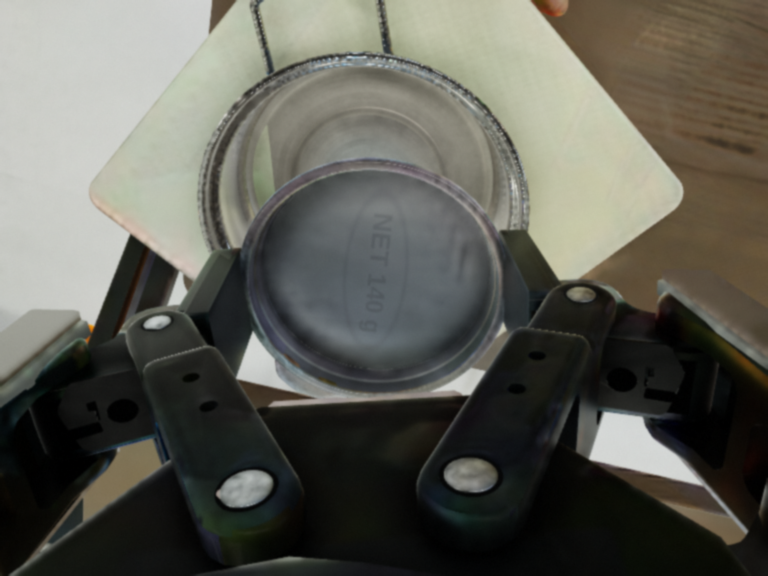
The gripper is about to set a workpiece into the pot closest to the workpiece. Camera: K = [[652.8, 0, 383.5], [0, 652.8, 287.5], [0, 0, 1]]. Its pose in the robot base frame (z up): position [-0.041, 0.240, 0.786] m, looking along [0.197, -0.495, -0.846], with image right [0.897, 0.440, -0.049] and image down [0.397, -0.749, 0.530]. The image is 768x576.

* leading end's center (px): (375, 275)
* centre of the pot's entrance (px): (361, 223)
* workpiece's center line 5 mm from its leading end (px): (373, 284)
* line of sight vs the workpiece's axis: 27°
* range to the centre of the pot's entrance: 19.8 cm
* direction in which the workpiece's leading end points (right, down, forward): [0.06, -0.47, 0.88]
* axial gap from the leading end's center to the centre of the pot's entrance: 33.9 mm
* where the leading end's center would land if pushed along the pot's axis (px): (382, 217)
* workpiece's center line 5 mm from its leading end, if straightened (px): (374, 285)
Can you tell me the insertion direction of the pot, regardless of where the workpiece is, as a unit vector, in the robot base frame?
[0.00, 0.00, -1.00]
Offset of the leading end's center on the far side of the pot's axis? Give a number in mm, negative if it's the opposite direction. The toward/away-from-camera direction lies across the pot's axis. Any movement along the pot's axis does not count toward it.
-2.8
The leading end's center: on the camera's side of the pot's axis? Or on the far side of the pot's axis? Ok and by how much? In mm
camera's side, 2.8 mm
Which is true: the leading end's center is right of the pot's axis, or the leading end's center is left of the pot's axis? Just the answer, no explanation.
right
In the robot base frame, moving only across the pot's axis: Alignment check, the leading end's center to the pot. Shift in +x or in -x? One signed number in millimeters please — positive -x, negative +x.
+4.6
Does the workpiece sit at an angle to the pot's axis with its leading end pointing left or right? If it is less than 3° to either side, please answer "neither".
neither
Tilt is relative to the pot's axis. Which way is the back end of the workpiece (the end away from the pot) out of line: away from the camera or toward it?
Toward it
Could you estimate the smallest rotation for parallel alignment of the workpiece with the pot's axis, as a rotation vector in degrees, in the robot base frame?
[4, 2, 0]
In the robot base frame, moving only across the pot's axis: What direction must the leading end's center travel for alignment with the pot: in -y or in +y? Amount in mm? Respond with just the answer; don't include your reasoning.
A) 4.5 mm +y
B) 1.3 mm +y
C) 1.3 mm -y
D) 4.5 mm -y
D
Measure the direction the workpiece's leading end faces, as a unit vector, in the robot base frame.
[0.04, -0.06, -1.00]
